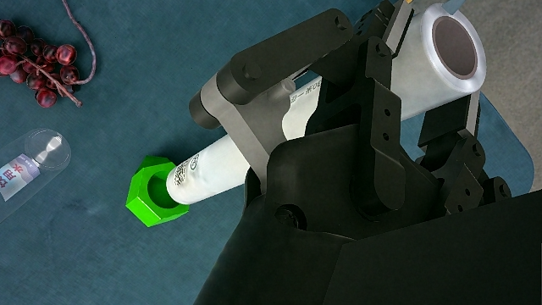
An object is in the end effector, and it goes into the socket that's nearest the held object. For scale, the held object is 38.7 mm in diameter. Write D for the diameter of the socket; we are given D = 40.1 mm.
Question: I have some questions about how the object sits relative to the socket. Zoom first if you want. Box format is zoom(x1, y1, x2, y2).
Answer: zoom(130, 70, 300, 240)
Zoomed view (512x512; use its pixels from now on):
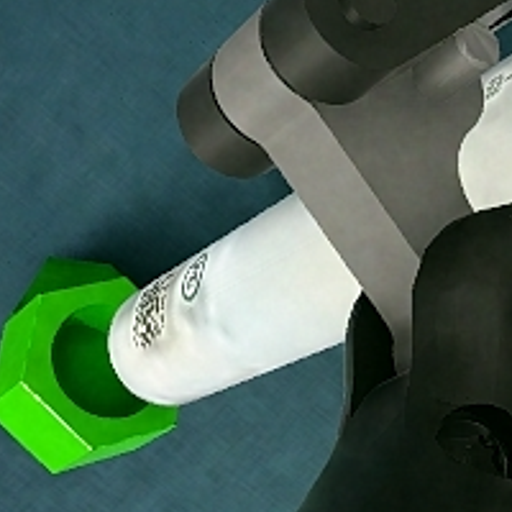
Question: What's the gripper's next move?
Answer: Swing the object's tail end 3.9° right and 7.5° toward the top of the picture, pivoting on its leading end. Shift the object 5.5 mm left and 4.2 mm toward the top of the picture. Then guide it straight in.
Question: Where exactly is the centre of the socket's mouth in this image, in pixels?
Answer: (109, 360)
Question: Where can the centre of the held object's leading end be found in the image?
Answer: (167, 345)
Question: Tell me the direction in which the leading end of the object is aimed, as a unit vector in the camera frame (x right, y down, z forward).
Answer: [-0.51, 0.24, 0.83]
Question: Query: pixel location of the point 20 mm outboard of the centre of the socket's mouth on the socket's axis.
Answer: (133, 342)
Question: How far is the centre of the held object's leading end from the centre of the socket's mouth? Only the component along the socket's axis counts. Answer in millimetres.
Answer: 34.0 mm
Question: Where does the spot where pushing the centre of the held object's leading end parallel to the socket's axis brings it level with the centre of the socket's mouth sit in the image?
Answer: (123, 375)
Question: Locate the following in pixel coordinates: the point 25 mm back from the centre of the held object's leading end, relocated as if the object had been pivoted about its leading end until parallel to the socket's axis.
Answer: (202, 321)
